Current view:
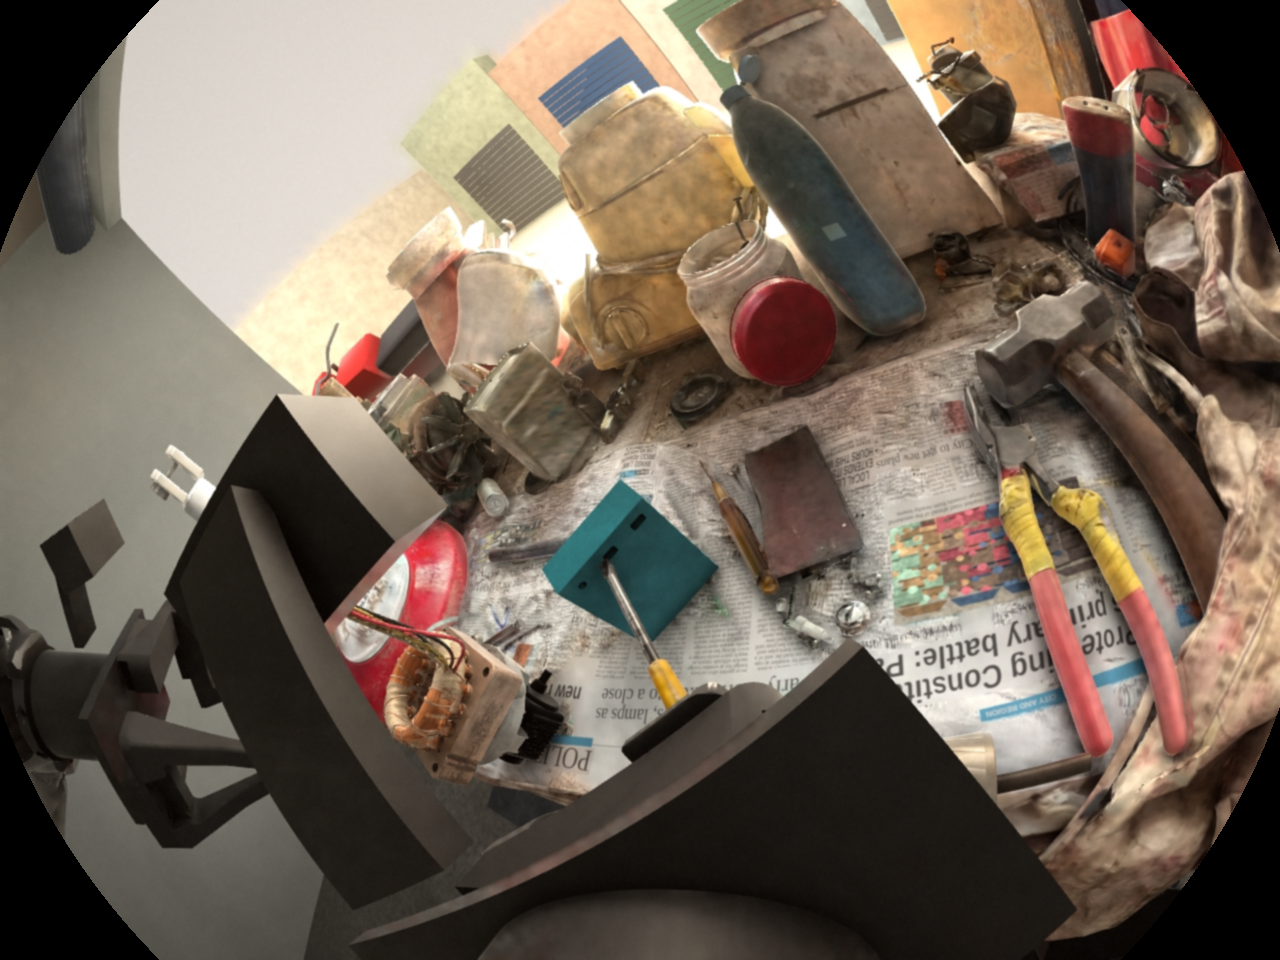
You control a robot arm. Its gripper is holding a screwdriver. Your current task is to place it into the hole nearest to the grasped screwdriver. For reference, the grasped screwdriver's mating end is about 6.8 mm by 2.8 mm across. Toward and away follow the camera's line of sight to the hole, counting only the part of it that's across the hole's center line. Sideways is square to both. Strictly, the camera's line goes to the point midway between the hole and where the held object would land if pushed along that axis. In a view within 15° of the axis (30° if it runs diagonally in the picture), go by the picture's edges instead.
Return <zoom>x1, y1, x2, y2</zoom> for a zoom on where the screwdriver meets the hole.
<zoom>570, 510, 670, 610</zoom>
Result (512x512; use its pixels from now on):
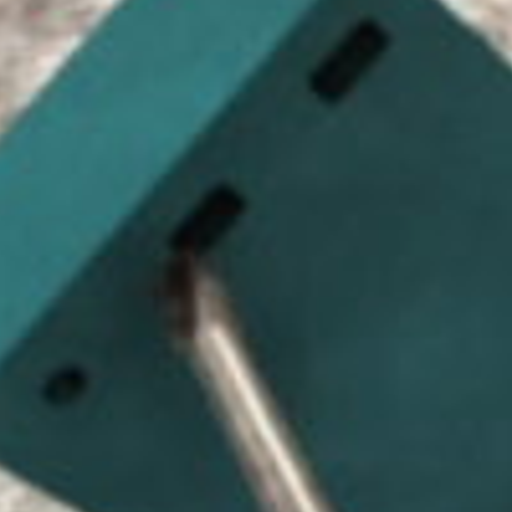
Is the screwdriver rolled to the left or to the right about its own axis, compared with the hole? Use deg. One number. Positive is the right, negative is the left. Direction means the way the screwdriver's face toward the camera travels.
7
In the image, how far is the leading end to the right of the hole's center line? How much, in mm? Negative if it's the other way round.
-4.9
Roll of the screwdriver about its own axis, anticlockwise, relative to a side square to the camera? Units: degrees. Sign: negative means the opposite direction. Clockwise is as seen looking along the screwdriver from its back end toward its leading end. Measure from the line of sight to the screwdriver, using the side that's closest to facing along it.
12
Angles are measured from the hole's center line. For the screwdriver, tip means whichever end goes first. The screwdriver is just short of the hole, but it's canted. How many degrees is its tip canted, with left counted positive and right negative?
-7°
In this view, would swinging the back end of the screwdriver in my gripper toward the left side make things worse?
Yes
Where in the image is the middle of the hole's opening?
(205, 225)
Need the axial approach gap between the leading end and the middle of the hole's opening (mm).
1.9
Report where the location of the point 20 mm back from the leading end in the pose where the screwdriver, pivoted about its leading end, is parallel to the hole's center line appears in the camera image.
(263, 370)
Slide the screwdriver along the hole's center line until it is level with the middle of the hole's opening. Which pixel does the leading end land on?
(163, 252)
